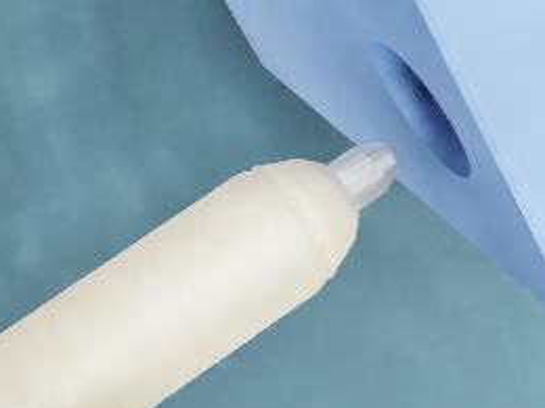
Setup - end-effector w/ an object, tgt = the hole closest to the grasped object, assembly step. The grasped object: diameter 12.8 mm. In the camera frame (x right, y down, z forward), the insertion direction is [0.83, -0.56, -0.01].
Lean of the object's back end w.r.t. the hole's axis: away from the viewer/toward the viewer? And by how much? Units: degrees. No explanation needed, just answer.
toward, 11 degrees
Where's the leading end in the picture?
x=389, y=155
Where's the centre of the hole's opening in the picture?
x=419, y=109
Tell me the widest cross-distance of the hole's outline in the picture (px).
166 px
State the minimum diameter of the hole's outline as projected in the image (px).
35 px
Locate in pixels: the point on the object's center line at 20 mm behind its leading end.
x=214, y=275
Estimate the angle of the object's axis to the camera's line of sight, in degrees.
69 degrees
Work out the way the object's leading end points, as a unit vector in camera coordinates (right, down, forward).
[0.82, -0.54, 0.19]
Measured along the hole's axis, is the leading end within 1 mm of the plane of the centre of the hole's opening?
no
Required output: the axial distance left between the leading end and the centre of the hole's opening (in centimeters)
0.47 cm
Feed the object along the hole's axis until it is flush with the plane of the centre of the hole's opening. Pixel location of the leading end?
x=432, y=126
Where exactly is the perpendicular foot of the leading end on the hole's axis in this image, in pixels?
x=377, y=138
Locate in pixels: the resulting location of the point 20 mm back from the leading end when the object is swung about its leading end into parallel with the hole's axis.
x=209, y=277
